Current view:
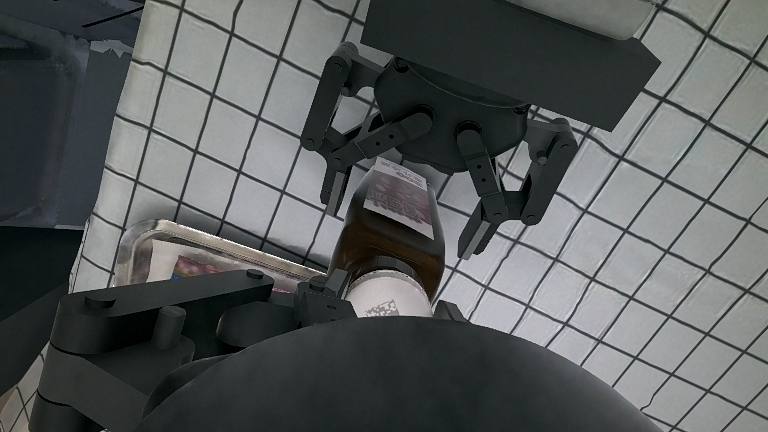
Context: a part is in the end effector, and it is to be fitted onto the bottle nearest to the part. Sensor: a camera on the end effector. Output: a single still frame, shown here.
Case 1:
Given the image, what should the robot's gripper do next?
Swing the part's back end 3° to the left and 17° away from the viewer, pivoting on its leading end. Shift the part 1.9 mm to the left and 2.2 mm away from the viewer. Then slide it straight on.
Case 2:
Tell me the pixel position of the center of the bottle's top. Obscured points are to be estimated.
(383, 297)
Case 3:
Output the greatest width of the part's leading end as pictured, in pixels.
92 px
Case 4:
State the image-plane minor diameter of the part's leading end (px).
90 px
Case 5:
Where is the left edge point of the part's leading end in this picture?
(339, 309)
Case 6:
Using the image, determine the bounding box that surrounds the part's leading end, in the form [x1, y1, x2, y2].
[339, 269, 431, 360]
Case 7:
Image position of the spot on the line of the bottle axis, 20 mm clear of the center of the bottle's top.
(380, 321)
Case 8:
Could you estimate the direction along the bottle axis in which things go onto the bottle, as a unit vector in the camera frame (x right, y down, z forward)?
[0.07, -0.33, 0.94]
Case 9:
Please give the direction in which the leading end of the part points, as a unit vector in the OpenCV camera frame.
[-0.01, -0.04, 1.00]
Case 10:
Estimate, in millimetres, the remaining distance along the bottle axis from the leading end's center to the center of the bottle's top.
18.3 mm
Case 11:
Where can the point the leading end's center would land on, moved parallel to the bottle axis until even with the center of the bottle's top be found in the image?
(387, 293)
